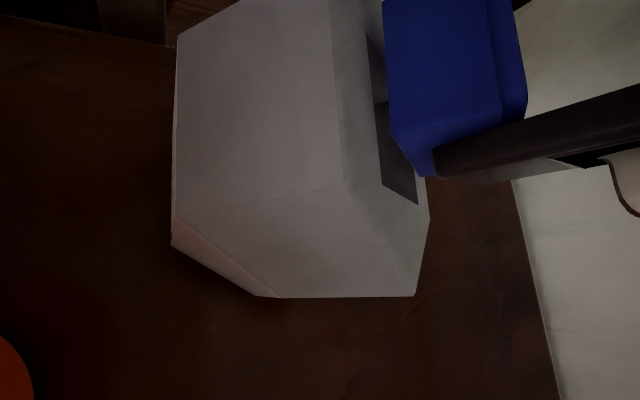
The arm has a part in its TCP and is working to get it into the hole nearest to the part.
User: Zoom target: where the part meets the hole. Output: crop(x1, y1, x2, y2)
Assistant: crop(320, 0, 640, 320)
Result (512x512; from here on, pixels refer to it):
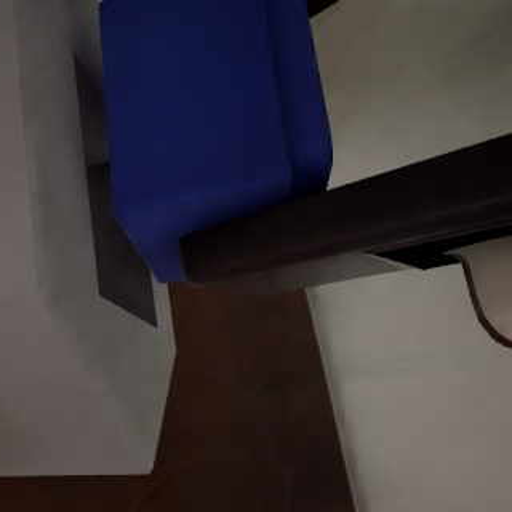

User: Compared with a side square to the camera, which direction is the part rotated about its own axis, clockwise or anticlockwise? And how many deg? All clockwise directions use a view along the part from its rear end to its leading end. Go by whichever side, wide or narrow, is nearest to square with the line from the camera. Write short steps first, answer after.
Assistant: Across its leading end, its midline runs from (124, 73) to (140, 256)
Square to the camera, that would run from (113, 52) to (149, 259)
So it's rolled about 30° clockwise
Answer: clockwise, 30°

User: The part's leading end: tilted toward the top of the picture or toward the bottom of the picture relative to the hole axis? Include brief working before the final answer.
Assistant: Leading end at (131, 160)
20 mm back along its center line: (277, 124)
If it were straight, that would be at (276, 118)
The difference has a component of 5.5 px toward the bottom of the picture
At about 7.48 px/mm, that's 5.5 / 7.48 = 0.7 mm
Its rear end leans asin(0.7 / 20) = 2° that way, so its leading end points toward the top of the picture
Answer: up

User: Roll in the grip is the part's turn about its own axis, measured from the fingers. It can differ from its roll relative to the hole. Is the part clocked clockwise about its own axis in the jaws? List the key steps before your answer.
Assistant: Across its leading end, its midline runs from (124, 73) to (140, 256)
Square in the fingers, that would run from (121, 67) to (142, 259)
So it's rolled about 6° clockwise
Answer: yes

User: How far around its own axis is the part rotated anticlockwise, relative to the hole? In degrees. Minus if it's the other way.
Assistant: -4

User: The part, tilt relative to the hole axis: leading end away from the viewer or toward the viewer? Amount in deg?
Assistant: toward, 1°

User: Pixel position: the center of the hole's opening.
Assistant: (121, 208)

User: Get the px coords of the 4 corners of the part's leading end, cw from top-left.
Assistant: (97, 0), (144, 125), (158, 284), (112, 215)

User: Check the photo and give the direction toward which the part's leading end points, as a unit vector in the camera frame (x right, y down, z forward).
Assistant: [-0.90, 0.12, 0.43]

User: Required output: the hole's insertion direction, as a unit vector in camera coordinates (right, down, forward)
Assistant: [-0.88, 0.15, 0.45]

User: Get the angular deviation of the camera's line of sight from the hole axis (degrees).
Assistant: 78°
